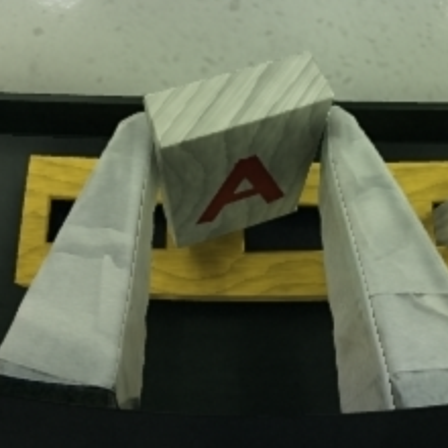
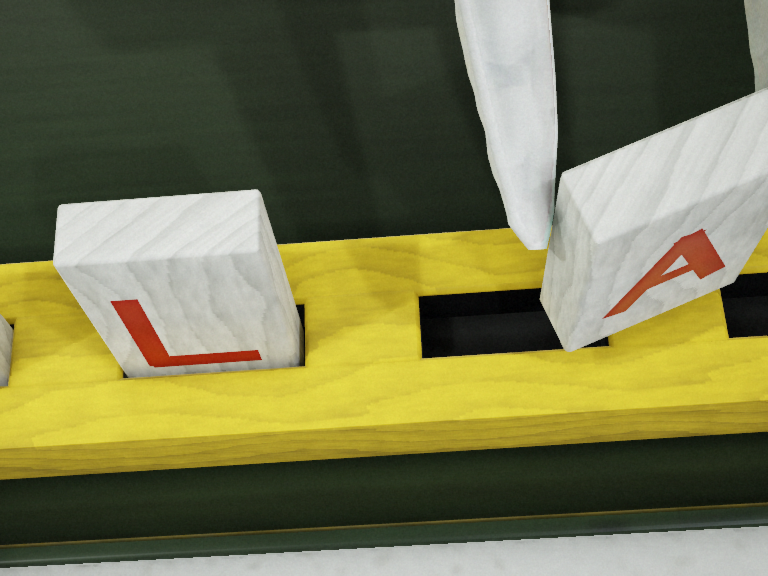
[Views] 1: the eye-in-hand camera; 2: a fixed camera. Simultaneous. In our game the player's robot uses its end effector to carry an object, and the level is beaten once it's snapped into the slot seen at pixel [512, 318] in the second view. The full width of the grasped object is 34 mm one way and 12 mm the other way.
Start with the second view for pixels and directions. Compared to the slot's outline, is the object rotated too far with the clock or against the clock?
against
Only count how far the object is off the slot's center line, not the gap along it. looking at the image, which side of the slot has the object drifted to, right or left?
right
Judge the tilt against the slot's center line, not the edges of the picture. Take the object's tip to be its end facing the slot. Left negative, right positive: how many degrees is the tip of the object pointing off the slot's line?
-2°
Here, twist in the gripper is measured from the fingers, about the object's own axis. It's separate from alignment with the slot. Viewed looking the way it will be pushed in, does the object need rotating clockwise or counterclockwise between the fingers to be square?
clockwise
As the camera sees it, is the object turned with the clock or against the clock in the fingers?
against
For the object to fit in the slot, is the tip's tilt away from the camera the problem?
Yes
